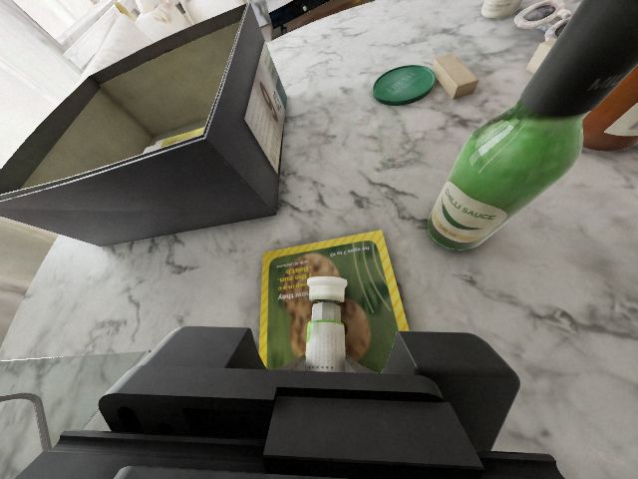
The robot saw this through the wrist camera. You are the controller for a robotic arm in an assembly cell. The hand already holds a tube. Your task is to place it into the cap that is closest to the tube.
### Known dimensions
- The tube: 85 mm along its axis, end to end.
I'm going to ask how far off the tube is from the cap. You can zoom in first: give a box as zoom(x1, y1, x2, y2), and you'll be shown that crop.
zoom(290, 280, 390, 380)
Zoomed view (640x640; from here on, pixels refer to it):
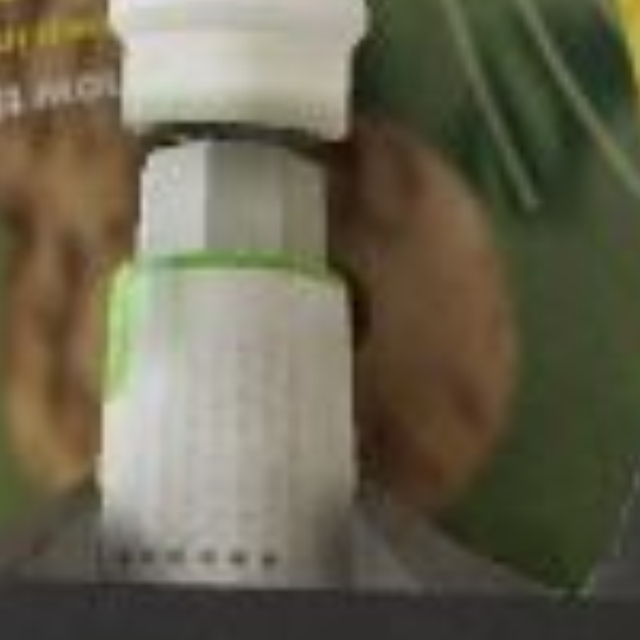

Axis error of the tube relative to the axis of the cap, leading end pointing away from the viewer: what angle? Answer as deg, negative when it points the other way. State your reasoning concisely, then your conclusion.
If it were straight, the tube would be seen about 87° from end-on
It's seen about 71° from end-on
Its back end leans 87 - 71 = 16° toward the viewer, so its leading end points away from the viewer
=> 16

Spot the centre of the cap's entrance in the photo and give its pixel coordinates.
(234, 132)

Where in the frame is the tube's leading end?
(231, 172)

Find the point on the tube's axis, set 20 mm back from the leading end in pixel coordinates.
(228, 339)

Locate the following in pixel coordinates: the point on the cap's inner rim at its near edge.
(234, 122)

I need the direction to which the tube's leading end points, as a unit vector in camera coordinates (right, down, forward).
[0.04, -0.78, 0.62]

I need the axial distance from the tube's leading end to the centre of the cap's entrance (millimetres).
4.6

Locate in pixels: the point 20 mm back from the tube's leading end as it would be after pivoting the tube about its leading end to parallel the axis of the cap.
(226, 343)

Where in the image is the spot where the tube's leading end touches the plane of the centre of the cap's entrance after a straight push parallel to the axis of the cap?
(232, 135)

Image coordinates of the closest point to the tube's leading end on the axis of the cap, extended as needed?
(233, 170)

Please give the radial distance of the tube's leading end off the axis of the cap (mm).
3.8
